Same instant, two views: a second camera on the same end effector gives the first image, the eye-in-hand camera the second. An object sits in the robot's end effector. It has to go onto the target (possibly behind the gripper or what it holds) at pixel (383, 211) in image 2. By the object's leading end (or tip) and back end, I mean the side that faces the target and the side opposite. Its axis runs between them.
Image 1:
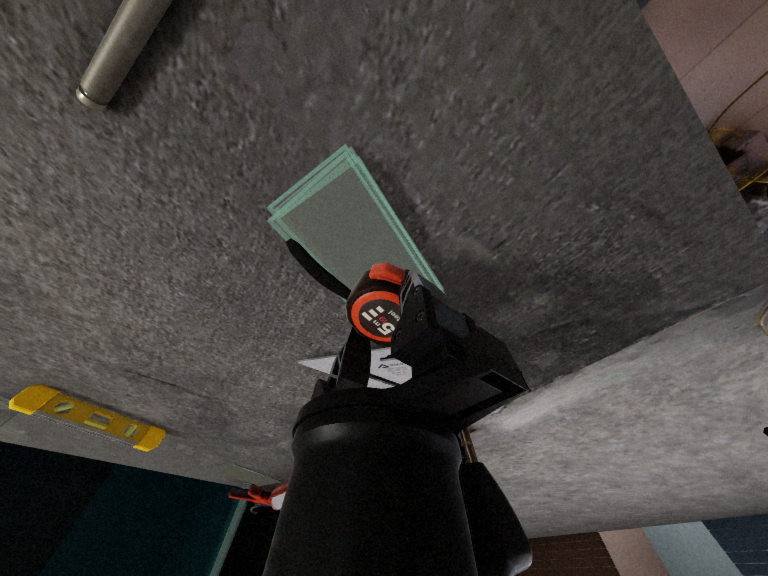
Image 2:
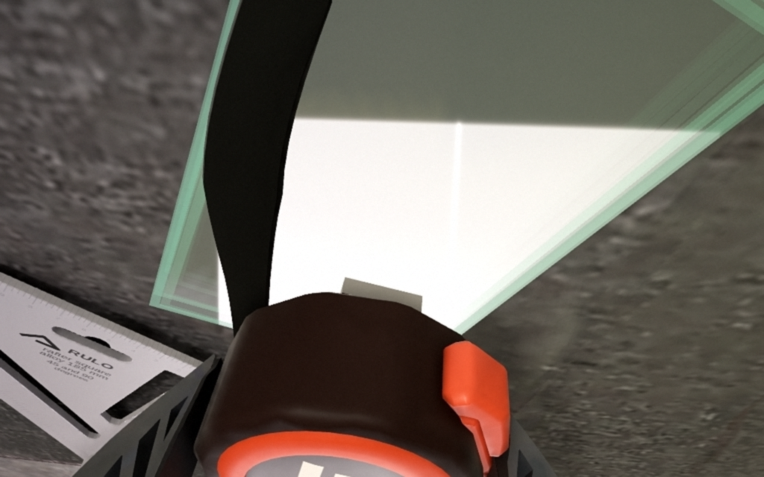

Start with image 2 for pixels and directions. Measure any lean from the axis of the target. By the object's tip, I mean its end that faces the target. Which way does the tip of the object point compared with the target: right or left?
Right
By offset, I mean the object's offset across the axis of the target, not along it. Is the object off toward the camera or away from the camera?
away from the camera
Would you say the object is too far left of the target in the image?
Yes
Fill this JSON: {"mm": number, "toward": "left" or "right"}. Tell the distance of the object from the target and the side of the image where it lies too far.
{"mm": 13, "toward": "left"}
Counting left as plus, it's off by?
13 mm
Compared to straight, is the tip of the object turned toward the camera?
No
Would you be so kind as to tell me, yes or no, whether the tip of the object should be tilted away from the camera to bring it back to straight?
No
